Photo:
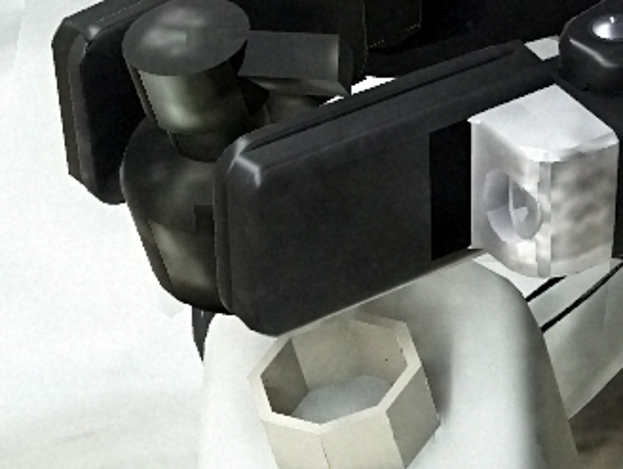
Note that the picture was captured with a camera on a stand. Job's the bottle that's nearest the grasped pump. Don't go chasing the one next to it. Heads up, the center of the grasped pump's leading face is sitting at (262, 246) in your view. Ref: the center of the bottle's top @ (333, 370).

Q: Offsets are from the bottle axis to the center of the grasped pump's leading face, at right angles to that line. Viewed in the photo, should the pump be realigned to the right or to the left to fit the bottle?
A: Right
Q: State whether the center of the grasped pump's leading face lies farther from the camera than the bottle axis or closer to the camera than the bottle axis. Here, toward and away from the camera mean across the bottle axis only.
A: farther
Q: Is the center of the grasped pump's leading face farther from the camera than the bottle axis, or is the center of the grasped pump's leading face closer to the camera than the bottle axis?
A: farther
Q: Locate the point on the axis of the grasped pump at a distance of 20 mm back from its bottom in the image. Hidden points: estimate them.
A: (211, 109)
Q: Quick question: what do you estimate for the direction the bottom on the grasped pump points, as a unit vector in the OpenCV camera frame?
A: [0.31, 0.73, 0.61]
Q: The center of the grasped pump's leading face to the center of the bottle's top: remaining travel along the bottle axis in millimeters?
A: 13 mm
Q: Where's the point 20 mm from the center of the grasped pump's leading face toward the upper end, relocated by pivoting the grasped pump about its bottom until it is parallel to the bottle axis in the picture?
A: (215, 108)
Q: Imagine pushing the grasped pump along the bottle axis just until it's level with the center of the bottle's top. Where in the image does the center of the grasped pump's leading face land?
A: (292, 333)
